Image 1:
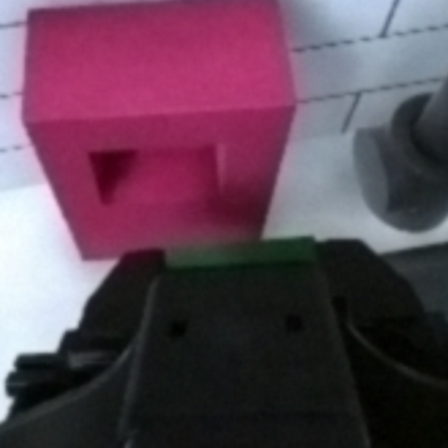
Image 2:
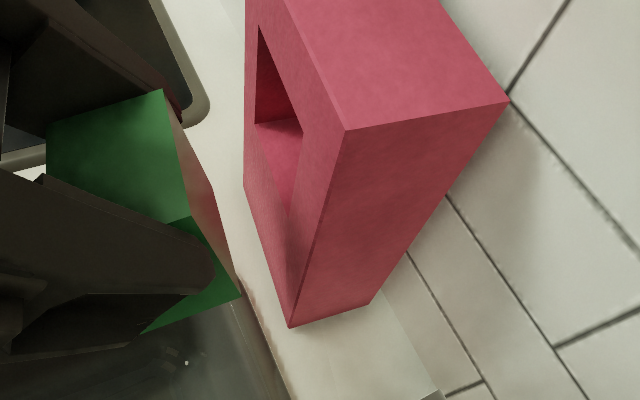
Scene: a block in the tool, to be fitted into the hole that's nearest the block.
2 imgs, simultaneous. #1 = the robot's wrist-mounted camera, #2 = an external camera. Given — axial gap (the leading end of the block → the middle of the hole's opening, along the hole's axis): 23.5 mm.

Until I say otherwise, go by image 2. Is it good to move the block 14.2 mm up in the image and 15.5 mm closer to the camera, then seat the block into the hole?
No. That move goes the wrong way. Swing the block's back end 8° up in the image and 10° closer to the camera, pivoting on its leading end. Turn it 6° clockwise, as seen from its back end. Shift the block 14.2 mm up in the image and 15.5 mm farther from the camera. Then push it straight in.
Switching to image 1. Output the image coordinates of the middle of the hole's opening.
(159, 177)
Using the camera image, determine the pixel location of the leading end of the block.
(240, 247)
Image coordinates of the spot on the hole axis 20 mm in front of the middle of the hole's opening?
(163, 244)
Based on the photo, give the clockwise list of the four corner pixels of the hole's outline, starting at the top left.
(87, 152), (226, 143), (221, 198), (102, 205)
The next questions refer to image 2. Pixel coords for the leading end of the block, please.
(204, 197)
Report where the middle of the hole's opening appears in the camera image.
(274, 127)
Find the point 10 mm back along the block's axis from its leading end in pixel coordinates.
(163, 212)
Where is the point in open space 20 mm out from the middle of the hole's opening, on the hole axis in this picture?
(201, 140)
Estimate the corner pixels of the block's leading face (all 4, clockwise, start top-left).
(162, 88), (212, 187), (242, 296), (191, 215)
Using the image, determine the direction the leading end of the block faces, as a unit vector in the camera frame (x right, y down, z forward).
[0.94, -0.33, 0.11]
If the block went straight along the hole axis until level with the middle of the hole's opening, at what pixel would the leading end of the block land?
(298, 178)
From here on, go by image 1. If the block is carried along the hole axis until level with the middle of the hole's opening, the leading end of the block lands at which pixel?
(230, 166)
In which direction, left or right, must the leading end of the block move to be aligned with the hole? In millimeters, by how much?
left, 20.7 mm
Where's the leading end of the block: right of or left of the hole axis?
right
